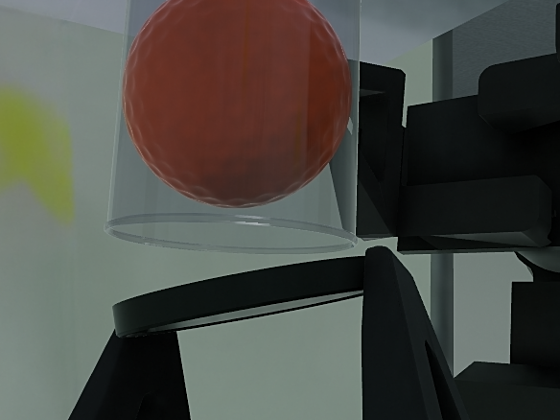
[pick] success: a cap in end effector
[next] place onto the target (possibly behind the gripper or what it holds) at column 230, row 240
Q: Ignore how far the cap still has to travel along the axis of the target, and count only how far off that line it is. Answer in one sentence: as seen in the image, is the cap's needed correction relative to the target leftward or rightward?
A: Its needed correction is leftward.
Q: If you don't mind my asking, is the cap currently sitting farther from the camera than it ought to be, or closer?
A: closer
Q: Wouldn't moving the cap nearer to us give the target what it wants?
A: No
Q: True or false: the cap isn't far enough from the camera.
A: True
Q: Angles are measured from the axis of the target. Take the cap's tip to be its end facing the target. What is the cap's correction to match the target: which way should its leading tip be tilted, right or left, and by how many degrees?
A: Right, 13.3 degrees
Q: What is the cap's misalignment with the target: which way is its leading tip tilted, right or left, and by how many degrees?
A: Left, 13.3 degrees
